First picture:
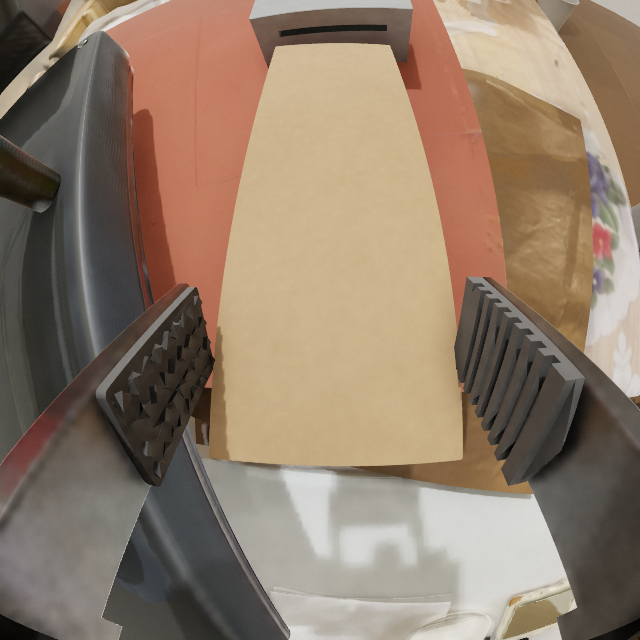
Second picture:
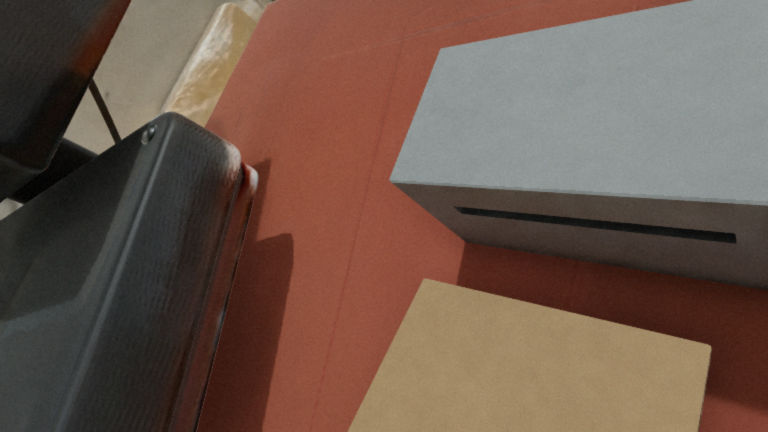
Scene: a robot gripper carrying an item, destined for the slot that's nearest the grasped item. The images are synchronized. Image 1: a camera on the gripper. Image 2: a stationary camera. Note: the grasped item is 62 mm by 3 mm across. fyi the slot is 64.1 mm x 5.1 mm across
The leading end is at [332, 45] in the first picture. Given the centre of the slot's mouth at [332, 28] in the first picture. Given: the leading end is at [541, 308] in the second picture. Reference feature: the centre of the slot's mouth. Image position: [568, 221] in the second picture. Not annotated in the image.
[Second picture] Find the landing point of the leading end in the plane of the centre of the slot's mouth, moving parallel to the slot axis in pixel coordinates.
[567, 216]
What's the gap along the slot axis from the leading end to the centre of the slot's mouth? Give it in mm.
22.5 mm
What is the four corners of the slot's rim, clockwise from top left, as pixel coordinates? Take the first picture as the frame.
[278, 31], [387, 24], [387, 31], [279, 37]
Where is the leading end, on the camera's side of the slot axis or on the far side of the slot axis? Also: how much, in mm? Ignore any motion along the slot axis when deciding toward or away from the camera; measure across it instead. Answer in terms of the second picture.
2.8 mm to the camera's side
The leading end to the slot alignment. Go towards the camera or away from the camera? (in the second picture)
away
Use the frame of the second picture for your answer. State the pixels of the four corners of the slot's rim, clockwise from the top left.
[452, 206], [735, 233], [736, 243], [461, 213]
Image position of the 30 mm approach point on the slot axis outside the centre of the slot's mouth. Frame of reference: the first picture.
[332, 56]
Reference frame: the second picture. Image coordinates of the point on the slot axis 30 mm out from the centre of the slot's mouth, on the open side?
[535, 343]
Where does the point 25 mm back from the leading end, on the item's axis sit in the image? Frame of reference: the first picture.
[333, 63]
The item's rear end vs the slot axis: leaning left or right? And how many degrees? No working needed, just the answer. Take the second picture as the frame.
3.4° left
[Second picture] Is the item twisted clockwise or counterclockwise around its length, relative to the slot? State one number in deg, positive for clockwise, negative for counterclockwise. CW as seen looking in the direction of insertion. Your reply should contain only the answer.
4.2
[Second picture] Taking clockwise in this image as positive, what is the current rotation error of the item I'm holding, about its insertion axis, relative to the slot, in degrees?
+4.2°
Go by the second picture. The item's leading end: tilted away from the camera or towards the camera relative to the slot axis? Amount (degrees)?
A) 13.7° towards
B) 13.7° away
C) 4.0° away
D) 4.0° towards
B
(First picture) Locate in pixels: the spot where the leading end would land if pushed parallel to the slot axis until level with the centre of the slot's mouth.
[332, 25]
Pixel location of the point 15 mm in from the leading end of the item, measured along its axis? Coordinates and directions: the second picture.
[519, 370]
